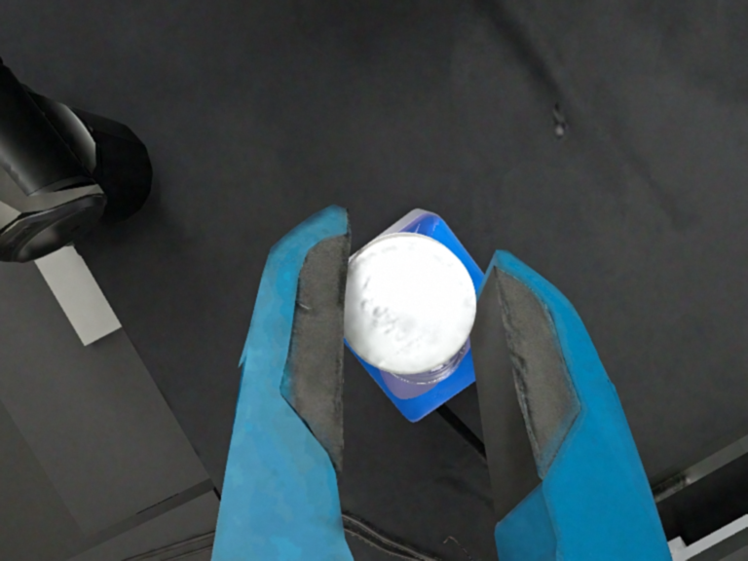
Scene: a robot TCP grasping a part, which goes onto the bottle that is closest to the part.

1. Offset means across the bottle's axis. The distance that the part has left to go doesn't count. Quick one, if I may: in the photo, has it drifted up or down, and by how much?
Up, 20 mm
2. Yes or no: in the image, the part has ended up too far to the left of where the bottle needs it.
Yes
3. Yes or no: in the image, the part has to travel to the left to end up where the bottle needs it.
No
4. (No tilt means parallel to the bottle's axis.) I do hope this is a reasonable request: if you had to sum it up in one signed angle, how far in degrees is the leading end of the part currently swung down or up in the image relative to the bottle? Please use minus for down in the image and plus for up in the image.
-2.3°
